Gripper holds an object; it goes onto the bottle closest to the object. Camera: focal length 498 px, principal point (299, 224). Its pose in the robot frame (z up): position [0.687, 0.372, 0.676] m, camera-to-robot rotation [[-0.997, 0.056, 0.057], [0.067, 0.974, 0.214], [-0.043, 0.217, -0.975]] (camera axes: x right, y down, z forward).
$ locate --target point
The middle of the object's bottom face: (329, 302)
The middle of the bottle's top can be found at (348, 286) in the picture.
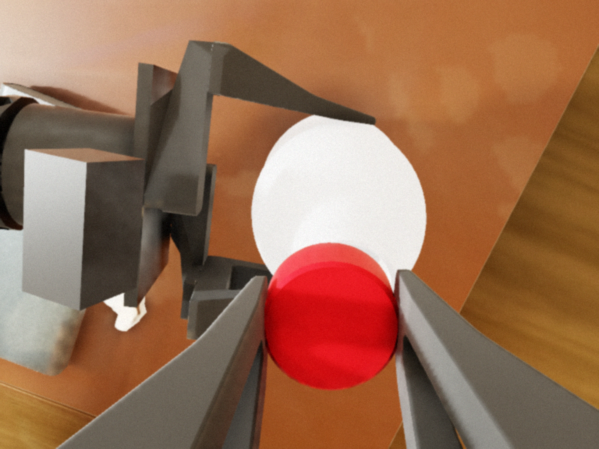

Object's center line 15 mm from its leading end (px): (331, 329)
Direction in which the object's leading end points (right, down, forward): [0.03, -0.23, 0.97]
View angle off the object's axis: 22°
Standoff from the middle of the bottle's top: 6 mm
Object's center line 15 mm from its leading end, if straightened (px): (330, 328)
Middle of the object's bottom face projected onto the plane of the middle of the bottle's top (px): (329, 293)

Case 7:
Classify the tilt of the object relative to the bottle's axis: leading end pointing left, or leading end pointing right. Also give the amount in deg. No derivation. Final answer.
Left, 1°

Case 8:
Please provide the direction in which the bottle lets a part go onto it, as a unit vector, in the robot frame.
[0.00, 0.00, -1.00]

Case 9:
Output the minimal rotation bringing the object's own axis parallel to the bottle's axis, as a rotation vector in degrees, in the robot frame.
[1, 1, 0]

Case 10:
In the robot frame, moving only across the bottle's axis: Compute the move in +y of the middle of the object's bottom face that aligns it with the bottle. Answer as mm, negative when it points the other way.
-2

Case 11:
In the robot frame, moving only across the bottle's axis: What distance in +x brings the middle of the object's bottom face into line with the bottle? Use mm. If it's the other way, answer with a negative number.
-5

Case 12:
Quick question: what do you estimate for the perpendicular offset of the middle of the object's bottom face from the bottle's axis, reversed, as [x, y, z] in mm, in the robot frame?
[-5.1, -1.8, 0.0]

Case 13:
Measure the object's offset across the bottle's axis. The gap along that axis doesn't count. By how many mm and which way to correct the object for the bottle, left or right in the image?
5 mm right

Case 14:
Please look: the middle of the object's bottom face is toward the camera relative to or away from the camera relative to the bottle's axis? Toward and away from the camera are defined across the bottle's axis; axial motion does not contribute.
Away

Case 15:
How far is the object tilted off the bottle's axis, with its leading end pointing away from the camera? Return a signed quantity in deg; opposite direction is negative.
-1
